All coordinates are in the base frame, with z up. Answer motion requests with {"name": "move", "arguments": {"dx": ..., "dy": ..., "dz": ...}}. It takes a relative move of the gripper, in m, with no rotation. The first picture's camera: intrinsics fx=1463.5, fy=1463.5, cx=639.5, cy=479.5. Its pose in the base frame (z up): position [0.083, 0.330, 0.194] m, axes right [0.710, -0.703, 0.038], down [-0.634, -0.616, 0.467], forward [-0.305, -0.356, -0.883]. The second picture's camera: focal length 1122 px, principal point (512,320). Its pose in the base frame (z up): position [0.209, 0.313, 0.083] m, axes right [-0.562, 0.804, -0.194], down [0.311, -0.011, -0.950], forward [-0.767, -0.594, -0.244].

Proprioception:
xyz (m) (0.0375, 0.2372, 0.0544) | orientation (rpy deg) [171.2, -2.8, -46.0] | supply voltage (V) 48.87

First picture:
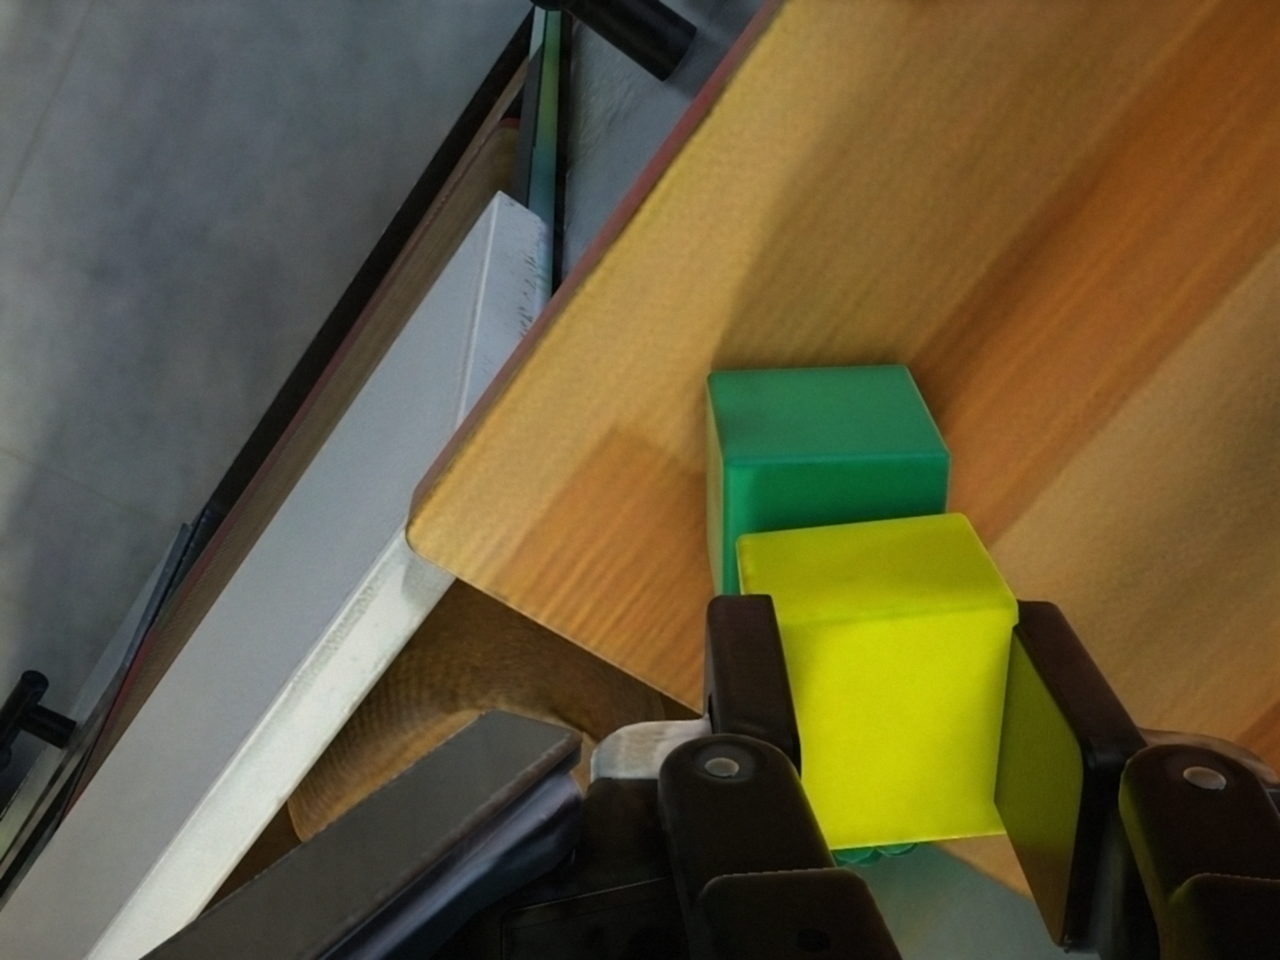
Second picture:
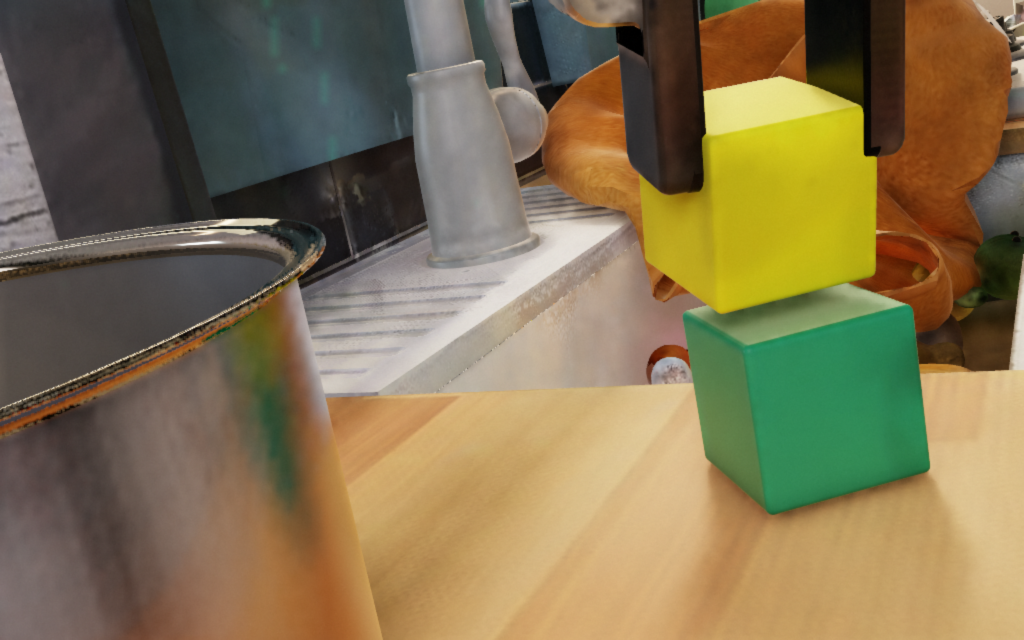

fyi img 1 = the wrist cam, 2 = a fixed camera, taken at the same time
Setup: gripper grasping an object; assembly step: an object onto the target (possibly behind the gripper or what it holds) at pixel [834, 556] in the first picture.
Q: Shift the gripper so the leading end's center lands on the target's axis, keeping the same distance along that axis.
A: {"name": "move", "arguments": {"dx": 0.0032, "dy": 0.0067, "dz": 0.0000}}
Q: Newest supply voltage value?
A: 48.87 V
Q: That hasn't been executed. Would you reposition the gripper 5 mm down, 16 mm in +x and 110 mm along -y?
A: {"name": "move", "arguments": {"dx": 0.0160, "dy": -0.1100, "dz": -0.0050}}
